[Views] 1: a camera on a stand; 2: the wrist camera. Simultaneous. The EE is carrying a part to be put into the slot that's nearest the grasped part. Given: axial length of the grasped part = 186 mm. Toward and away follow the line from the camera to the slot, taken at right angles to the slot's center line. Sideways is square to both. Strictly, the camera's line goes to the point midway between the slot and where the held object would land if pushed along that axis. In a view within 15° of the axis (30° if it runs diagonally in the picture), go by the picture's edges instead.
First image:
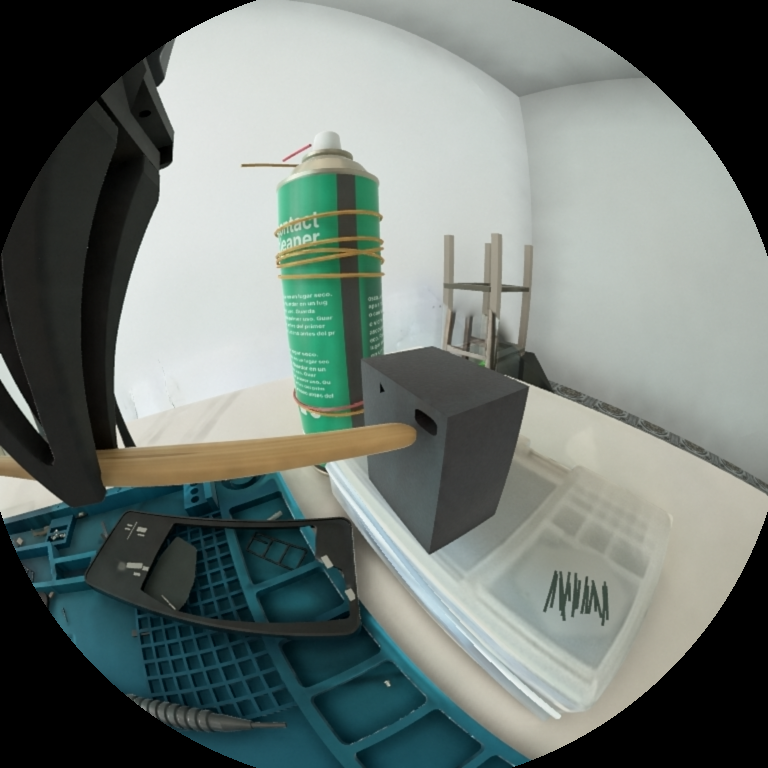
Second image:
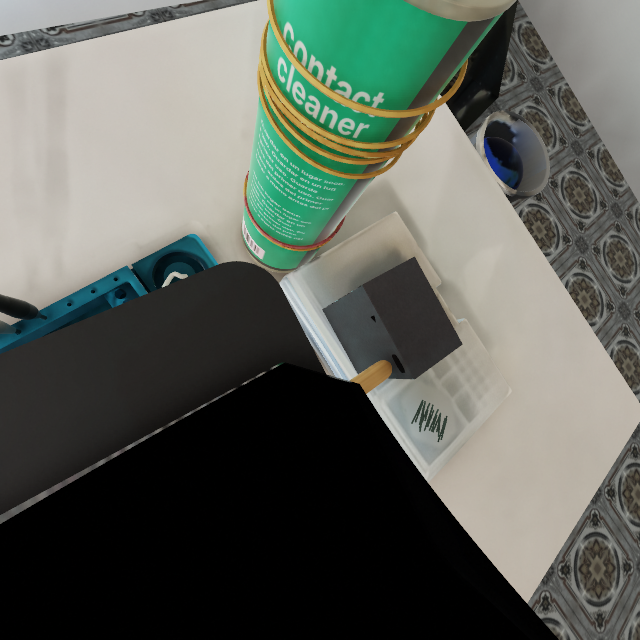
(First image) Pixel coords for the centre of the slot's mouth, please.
(425,422)

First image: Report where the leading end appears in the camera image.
(413,431)

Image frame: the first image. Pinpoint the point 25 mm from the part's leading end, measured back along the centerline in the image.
(332,445)

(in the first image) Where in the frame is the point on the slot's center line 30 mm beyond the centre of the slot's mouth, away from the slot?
(327,452)

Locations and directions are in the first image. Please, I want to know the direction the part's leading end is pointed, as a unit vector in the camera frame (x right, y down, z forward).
[0.89, -0.07, 0.46]

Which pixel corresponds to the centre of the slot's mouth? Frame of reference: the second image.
(398,363)

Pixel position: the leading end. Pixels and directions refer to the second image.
(389,364)

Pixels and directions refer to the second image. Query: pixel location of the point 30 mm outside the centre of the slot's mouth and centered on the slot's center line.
(354,394)

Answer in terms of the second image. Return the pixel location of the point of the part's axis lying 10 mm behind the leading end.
(377,373)

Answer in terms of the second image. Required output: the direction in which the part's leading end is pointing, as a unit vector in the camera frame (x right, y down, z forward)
[0.78, -0.41, 0.47]

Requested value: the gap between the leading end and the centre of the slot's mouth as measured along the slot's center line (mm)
3.1

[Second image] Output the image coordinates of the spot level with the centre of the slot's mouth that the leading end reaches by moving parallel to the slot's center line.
(394,361)

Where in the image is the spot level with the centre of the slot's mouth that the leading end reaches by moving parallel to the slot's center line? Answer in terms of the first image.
(422,428)

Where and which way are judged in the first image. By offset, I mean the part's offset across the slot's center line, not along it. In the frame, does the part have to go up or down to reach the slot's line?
It has to go up in the frame.

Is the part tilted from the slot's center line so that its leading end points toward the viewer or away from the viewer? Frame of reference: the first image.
away

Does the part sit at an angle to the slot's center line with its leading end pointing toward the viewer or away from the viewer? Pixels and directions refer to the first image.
away

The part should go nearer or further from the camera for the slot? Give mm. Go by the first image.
Nearer, 3.0 mm.

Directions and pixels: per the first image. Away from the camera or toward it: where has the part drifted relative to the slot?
Away from it

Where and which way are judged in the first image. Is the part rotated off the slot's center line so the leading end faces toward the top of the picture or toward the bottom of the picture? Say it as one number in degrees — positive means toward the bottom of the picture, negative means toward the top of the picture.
7

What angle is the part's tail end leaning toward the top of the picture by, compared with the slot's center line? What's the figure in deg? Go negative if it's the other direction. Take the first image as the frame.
7
